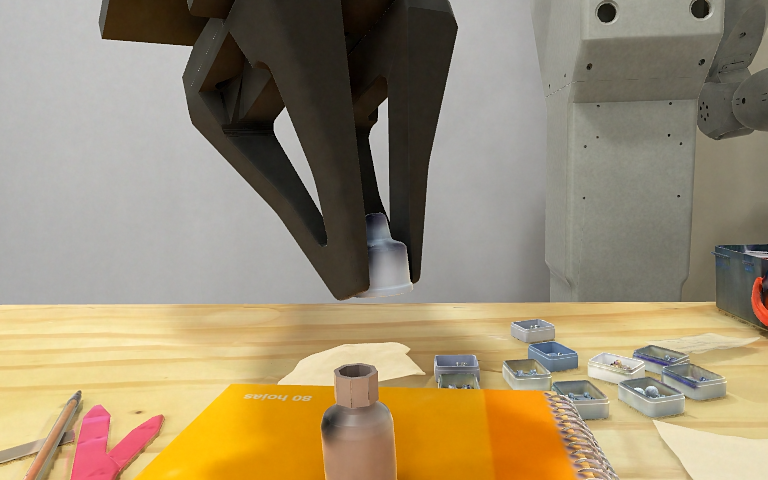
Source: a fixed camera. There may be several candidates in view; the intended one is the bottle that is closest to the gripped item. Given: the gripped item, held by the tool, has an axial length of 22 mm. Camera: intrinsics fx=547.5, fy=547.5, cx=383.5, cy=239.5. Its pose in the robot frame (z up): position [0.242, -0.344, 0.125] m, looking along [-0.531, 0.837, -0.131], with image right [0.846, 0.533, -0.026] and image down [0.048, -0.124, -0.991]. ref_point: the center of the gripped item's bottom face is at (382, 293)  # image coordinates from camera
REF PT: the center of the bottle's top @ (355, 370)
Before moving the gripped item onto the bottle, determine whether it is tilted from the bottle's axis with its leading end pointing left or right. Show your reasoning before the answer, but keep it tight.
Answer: Leading end at (382, 293)
20 mm back along its center line: (374, 221)
If it were straight, that would be at (380, 220)
The difference has a component of 5.8 px left
At about 3.66 px/mm, that's 5.8 / 3.66 = 1.6 mm
Its top leans asin(1.6 / 20) = 5° that way, so its leading end points right
So: Right
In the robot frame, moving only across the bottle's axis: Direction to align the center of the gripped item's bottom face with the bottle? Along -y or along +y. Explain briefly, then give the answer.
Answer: Move right ≈ -8.3 mm, along [0.83, 0.56, 0.00]
Move farther from the camera ≈ 2.4 mm, along [-0.56, 0.83, 0.00]
y: -8.3 × 0.56 + 2.4 × 0.83 = -2.7 mm
So: -y
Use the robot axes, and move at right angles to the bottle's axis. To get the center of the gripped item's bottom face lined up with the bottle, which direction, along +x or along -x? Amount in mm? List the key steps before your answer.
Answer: Move right ≈ -8.3 mm, along [0.83, 0.56, 0.00]
Move farther from the camera ≈ 2.4 mm, along [-0.56, 0.83, 0.00]
x: -8.3 × 0.83 + 2.4 × -0.56 = -8.2 mm
So: 8.2 mm -x
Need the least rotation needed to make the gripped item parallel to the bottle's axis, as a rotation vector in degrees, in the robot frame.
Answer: [2, 7, 0]
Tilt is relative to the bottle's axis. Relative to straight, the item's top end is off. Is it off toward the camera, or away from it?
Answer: away
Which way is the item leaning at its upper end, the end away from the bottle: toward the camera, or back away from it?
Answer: Back away from it
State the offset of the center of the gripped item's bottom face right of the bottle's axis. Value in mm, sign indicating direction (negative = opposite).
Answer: 8.3
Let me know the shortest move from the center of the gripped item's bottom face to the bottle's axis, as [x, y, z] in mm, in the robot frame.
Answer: [-8.2, -2.7, 0.0]
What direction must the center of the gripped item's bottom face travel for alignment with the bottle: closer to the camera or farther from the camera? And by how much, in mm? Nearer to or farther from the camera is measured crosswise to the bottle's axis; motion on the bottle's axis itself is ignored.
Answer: 2.4 mm farther
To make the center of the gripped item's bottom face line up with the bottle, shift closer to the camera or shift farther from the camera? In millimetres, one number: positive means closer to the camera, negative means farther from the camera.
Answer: -2.4
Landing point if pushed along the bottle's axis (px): (384, 372)
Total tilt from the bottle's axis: 7°
